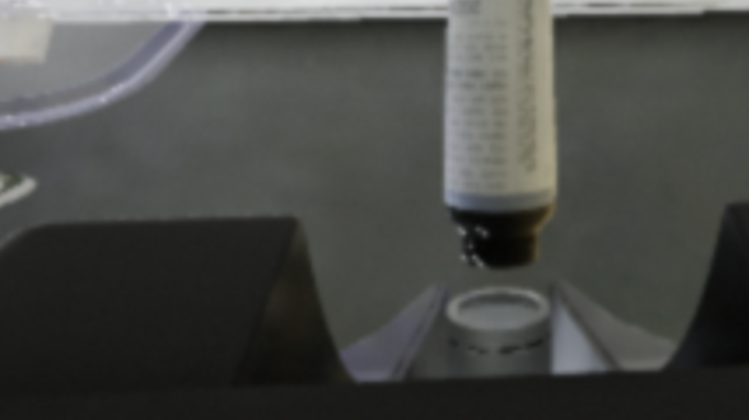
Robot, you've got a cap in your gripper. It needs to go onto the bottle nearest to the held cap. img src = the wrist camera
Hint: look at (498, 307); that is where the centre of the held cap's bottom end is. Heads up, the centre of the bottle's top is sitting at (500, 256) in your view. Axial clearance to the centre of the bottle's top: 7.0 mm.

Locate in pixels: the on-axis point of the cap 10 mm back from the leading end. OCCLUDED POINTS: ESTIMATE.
(499, 368)

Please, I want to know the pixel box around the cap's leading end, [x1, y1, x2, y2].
[445, 287, 552, 329]

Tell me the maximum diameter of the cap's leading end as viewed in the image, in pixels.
107

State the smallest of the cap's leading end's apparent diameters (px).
42

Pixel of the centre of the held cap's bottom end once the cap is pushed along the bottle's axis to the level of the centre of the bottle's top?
(498, 265)
